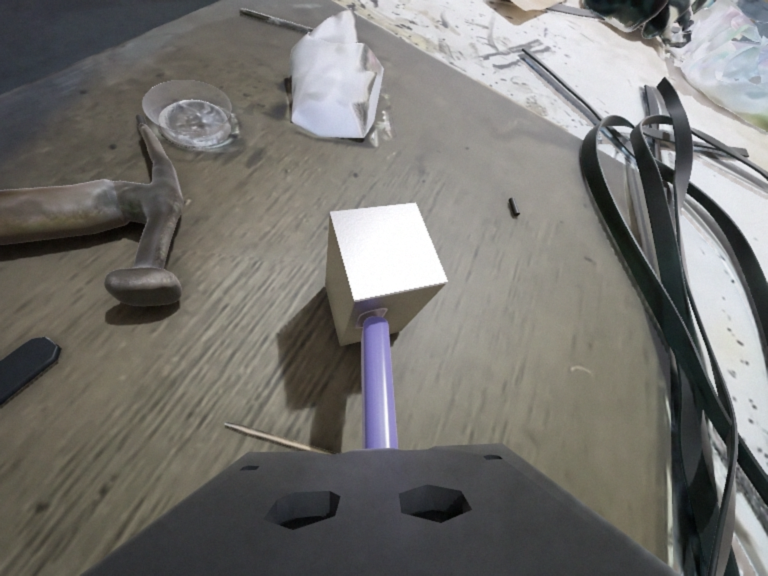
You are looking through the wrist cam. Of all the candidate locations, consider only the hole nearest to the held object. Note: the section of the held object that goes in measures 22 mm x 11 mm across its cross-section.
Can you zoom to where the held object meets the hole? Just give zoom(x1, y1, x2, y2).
zoom(230, 300, 450, 520)
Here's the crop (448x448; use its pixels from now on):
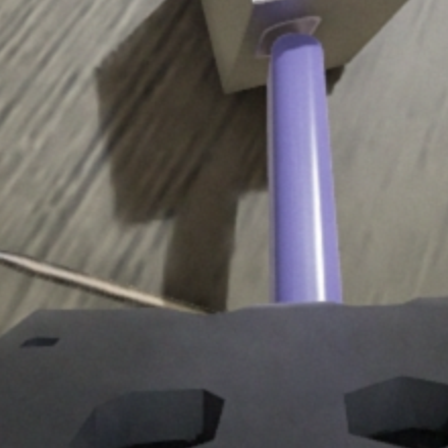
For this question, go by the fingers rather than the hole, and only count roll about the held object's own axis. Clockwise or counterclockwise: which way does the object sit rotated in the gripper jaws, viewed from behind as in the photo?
Clockwise
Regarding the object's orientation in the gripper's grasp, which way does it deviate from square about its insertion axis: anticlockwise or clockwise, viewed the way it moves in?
Clockwise
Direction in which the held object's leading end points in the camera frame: [-0.06, -0.79, 0.62]
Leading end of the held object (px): [293, 53]
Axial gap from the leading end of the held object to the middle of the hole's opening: 3.9 mm
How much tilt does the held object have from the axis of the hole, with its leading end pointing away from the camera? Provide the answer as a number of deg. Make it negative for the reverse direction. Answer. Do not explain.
+18
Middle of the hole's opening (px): [285, 38]
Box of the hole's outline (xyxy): [256, 19, 316, 55]
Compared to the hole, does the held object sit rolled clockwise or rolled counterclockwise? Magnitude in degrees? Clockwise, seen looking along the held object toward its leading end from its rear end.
2° counterclockwise
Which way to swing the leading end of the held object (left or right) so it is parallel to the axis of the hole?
Left
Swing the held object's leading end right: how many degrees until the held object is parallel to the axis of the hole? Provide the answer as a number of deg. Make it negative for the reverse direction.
-12
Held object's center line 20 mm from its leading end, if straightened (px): [318, 140]
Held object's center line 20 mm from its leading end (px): [296, 137]
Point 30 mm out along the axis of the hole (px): [323, 170]
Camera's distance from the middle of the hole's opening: 13.6 cm
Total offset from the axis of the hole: 0.9 mm
